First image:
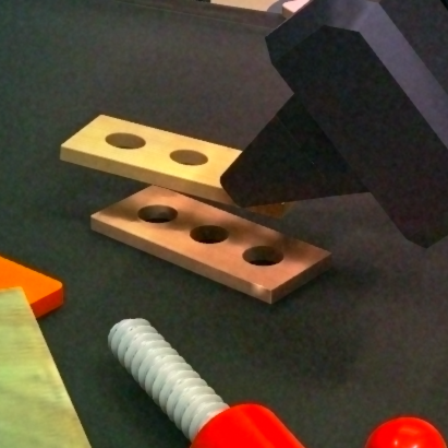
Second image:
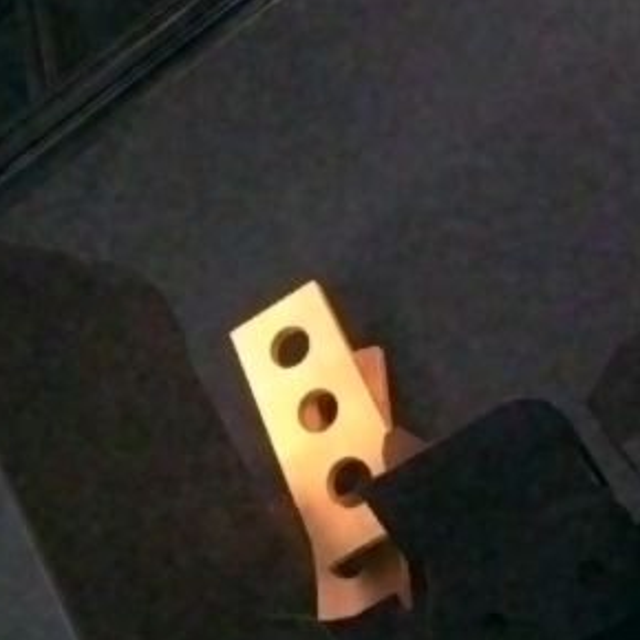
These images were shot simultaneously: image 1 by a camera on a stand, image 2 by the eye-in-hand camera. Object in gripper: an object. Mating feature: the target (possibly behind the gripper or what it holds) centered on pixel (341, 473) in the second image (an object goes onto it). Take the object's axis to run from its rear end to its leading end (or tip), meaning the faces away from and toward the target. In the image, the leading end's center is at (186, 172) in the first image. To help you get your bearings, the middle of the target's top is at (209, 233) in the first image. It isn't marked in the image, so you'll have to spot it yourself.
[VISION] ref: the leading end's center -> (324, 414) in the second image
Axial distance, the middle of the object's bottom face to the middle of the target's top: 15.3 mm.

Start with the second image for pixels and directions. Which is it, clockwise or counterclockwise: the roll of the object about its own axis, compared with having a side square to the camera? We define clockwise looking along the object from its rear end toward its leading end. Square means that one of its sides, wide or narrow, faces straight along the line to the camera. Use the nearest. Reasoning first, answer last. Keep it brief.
Across its leading end, its midline runs from (278, 442) to (370, 386)
Square to the camera, that would run from (297, 465) to (349, 365)
So it's rolled about 34° clockwise
Answer: Clockwise
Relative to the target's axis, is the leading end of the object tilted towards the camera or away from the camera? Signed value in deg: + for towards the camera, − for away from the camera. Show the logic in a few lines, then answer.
Leading end at (324, 414)
10 mm back along its center line: (308, 406)
If it were straight, that would be at (305, 404)
The difference has a component of 3.5 px towards the camera
At about 3.23 px/mm, that's 3.5 / 3.23 = 1.1 mm
Its rear end leans asin(1.1 / 10) = 6° that way, so its leading end points away from the camera
Answer: -6
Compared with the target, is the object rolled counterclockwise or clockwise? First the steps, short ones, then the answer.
Across its leading end, its midline runs from (278, 442) to (370, 386)
Matched to the target, that would run from (274, 425) to (375, 403)
So it's rolled about 19° counterclockwise
Answer: Counterclockwise
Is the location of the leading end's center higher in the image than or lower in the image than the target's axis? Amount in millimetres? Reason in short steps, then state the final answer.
Leading end at (324, 414), target at (341, 473)
Gap along the axis ≈ 15.3 mm
Pushed straight on, it lands at (349, 428)
Its miss has a component of 44.7 px up in the image
Scale that way ≈ 3.68 px/mm
Offset = 44.7 / 3.68 = 12.1 mm
Answer: Higher, 12.1 mm
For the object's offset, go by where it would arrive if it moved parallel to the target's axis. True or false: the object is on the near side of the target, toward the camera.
False
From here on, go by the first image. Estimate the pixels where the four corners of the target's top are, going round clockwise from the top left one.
(87, 215), (154, 182), (334, 252), (272, 291)
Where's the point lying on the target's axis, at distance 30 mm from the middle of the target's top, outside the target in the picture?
(210, 142)
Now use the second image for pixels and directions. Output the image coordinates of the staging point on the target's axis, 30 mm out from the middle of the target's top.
(284, 450)
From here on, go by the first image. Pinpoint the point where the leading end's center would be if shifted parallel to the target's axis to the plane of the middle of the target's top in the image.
(186, 217)
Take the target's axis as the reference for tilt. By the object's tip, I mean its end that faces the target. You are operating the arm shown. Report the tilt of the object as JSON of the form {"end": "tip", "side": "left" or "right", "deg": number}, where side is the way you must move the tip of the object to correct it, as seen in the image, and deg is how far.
{"end": "tip", "side": "right", "deg": 6}
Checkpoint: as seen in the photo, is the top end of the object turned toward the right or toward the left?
right
